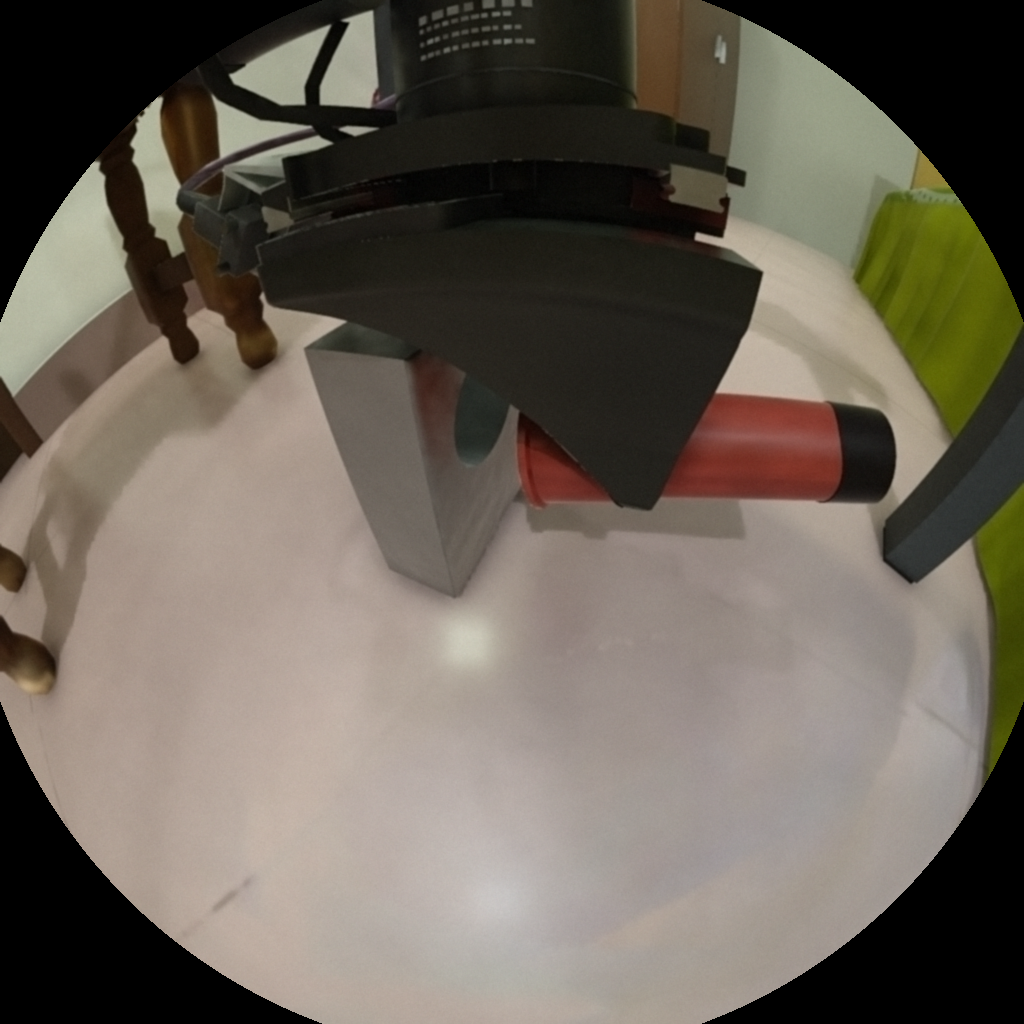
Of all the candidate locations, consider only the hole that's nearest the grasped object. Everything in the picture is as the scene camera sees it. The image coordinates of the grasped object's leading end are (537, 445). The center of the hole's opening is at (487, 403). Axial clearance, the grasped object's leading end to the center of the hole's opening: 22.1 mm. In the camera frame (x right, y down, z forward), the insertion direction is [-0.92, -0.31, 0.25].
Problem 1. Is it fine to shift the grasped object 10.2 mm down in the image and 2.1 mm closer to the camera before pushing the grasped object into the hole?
Not yet. That move goes the wrong way. Tilt the grasped object's back end 17° down in the image and 4° farther from the camera, pivoting on its leading end. Move the grasped object 10.2 mm up in the image and 2.1 mm closer to the camera. Then push it straight in.
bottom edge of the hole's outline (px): (471, 467)
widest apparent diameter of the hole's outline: 131 px
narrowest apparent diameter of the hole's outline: 52 px
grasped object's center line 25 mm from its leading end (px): (605, 444)
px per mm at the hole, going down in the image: 2.6
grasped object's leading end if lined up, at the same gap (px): (543, 417)
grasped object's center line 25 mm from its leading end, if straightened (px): (602, 464)
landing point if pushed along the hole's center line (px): (483, 430)
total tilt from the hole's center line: 17°
